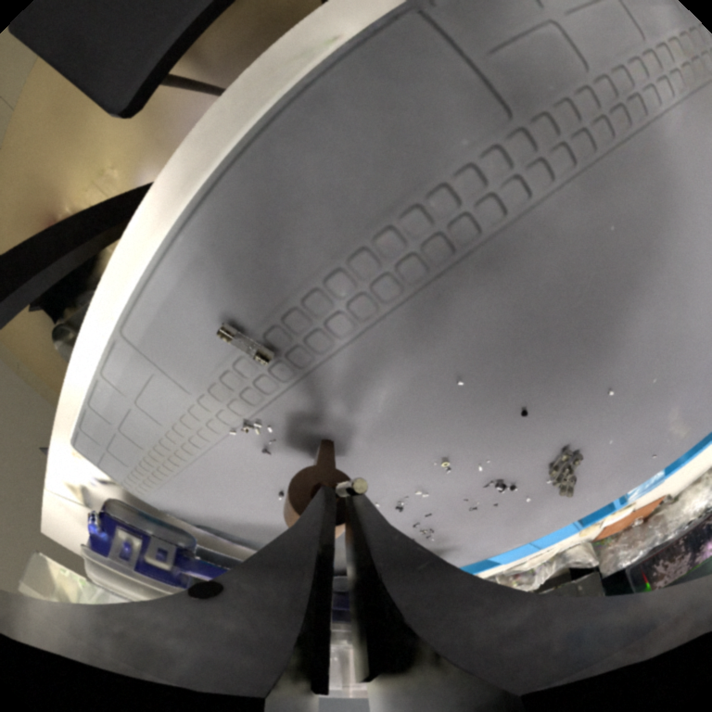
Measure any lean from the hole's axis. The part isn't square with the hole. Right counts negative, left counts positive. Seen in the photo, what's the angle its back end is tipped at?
-15°
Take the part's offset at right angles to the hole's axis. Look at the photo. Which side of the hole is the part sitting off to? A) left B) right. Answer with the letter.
B
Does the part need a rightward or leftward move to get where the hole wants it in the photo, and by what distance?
Leftward, 3.5 mm
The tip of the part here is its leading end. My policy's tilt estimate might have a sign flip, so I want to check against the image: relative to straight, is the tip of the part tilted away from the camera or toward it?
The tip is tilted away from the camera.
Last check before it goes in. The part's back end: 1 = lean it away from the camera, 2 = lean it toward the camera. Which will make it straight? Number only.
1
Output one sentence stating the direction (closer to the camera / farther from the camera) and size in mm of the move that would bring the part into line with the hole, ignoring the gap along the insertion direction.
Move it 3.0 mm farther from the camera.
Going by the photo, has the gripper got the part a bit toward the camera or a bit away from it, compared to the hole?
A bit toward the camera, 3.0 mm.
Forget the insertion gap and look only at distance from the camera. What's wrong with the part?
Too close to the camera.
